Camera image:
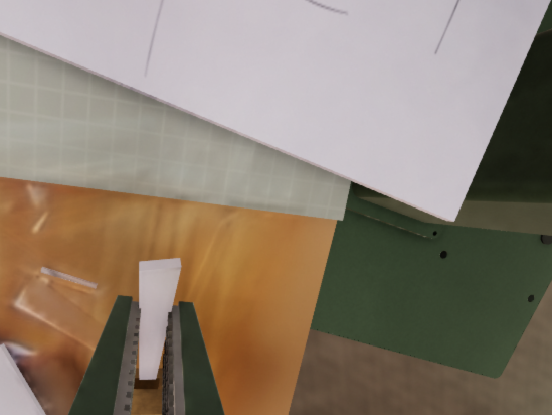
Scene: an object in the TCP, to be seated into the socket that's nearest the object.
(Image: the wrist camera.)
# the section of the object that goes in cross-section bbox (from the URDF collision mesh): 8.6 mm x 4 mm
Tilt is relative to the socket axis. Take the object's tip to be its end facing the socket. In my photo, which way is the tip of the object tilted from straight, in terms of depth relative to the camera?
Away from the camera
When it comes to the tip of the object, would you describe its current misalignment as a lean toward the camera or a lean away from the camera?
Away
